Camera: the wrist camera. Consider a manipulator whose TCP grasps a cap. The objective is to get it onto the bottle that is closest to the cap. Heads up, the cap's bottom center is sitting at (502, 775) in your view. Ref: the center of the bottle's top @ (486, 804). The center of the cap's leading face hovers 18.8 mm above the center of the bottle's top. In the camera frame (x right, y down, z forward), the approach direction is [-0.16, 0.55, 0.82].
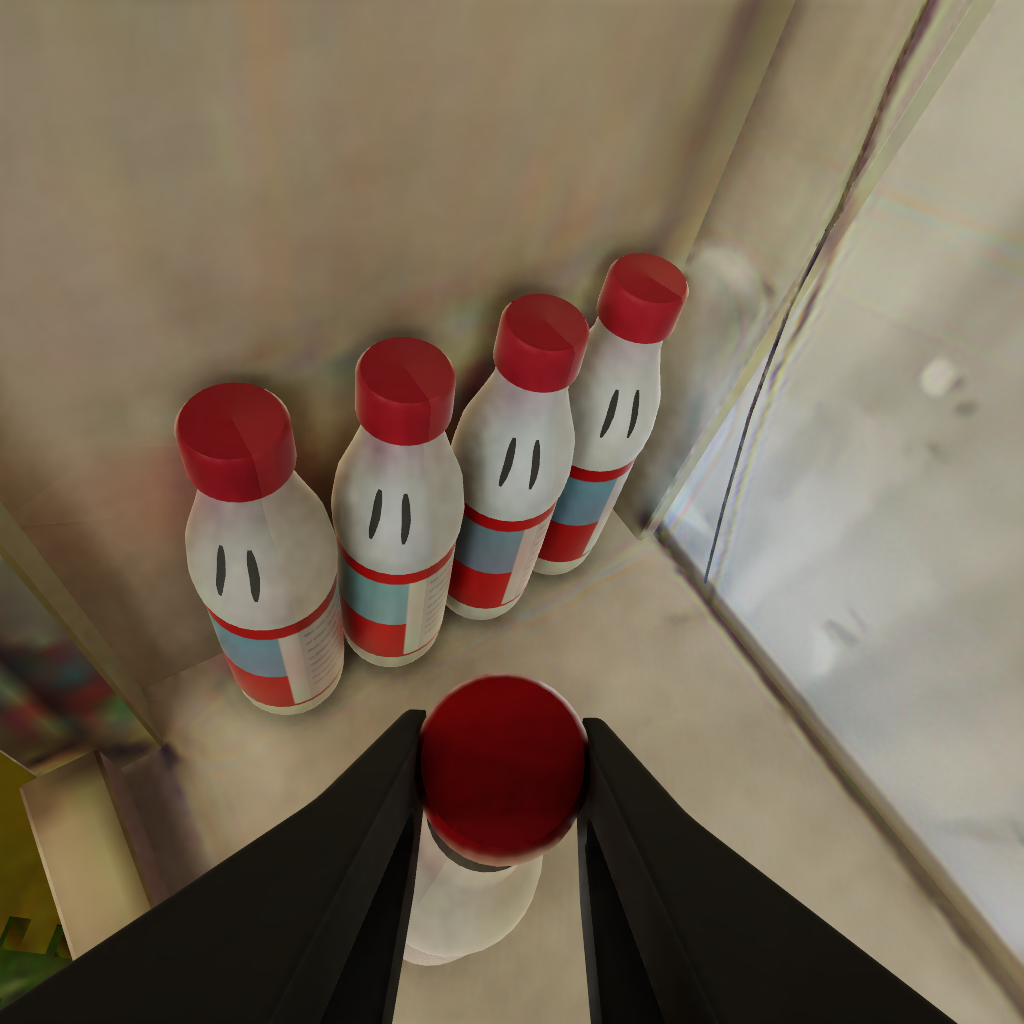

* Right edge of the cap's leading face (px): (584, 776)
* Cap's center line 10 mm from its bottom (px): (502, 763)
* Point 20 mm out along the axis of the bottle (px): (504, 776)
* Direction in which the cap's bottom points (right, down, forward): [-0.02, 0.48, 0.87]
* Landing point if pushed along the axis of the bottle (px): (485, 802)
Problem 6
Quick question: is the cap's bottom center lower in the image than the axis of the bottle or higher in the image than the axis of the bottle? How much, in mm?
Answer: Higher, 0.5 mm
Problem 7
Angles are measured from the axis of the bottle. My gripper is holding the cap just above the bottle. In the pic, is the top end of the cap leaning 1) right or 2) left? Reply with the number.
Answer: 2
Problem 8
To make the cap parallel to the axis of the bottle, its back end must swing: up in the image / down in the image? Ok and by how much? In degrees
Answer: Up, 5 deg
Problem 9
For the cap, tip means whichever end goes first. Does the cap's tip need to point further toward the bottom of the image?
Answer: Yes
